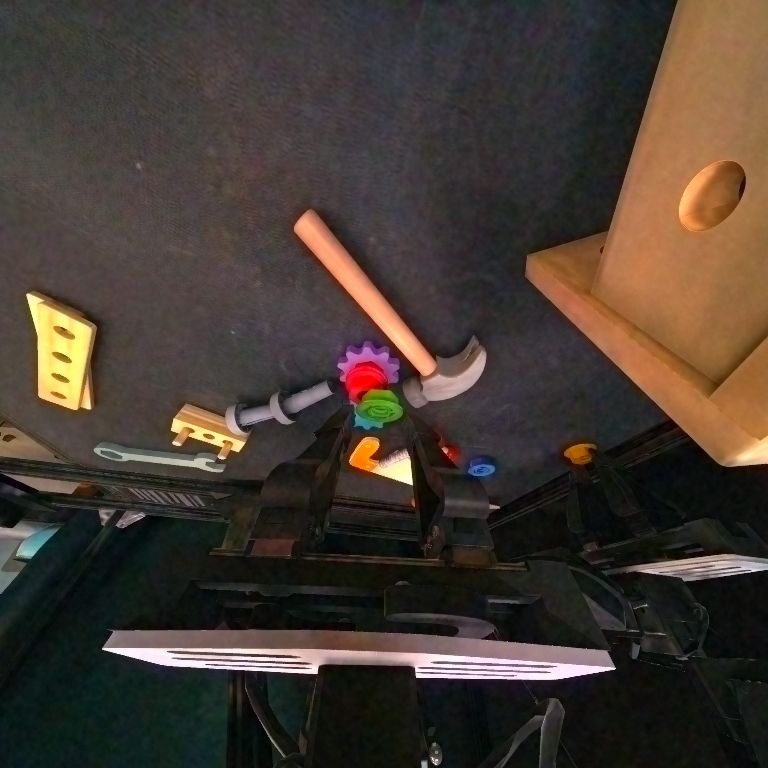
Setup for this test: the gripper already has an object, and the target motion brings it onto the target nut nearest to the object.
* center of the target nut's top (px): [365, 396]
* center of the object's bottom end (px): [380, 397]
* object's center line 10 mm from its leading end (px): [379, 409]
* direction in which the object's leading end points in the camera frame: [0.04, -0.83, 0.55]
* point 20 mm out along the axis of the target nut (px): [362, 417]
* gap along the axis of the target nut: 4.1 mm
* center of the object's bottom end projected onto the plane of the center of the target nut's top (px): [380, 393]
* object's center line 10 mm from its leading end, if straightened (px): [379, 408]
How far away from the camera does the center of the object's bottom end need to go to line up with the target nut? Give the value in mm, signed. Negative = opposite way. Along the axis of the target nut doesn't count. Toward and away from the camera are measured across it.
5.1
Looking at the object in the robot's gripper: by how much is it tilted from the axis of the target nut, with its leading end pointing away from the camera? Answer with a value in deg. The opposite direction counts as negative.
-11
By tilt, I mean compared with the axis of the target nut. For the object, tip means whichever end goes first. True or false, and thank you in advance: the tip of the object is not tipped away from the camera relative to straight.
True
